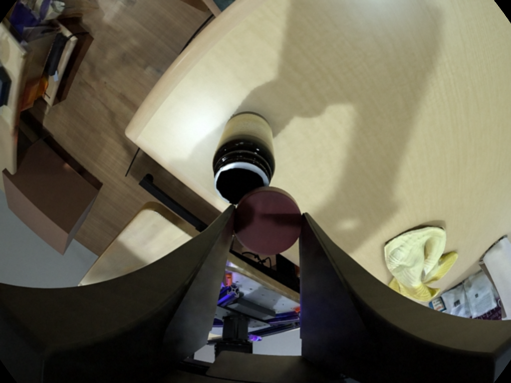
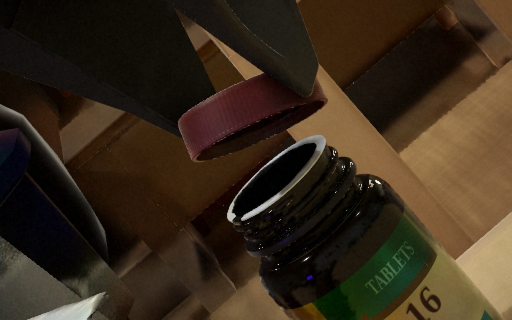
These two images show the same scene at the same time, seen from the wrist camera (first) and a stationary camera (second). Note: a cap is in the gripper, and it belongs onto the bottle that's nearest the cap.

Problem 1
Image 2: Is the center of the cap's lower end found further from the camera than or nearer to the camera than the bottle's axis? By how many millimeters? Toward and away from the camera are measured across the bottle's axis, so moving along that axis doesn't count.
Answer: nearer, 19.7 mm
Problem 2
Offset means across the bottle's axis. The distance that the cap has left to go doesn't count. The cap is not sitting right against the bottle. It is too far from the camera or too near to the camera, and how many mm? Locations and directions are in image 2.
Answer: Too near to the camera, by 19.7 mm.
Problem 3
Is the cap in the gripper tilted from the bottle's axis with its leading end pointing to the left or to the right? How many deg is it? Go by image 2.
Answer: left, 17 deg
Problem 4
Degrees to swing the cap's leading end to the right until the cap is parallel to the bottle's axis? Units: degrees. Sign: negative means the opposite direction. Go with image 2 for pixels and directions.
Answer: 17
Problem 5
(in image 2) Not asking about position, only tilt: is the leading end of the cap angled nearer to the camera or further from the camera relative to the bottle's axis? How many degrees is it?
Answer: nearer, 22 deg
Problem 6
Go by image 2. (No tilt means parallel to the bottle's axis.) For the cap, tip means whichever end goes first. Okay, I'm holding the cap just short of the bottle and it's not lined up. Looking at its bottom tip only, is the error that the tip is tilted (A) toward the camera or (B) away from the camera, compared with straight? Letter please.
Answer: A
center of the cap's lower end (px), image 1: (267,218)
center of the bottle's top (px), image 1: (241,186)
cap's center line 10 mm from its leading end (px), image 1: (267,224)
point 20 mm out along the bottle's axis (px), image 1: (238,207)
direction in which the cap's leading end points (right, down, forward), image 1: [0.05, -0.21, 0.98]
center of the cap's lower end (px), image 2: (260,131)
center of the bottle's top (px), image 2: (275,177)
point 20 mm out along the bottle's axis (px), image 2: (230,125)
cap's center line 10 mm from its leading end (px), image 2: (245,98)
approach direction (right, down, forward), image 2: [0.64, 0.73, 0.25]
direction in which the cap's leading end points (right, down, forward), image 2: [0.41, 0.91, -0.12]
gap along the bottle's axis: 17.8 mm
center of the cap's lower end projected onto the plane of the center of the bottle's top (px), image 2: (301,178)
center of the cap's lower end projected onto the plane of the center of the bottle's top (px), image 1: (267,199)
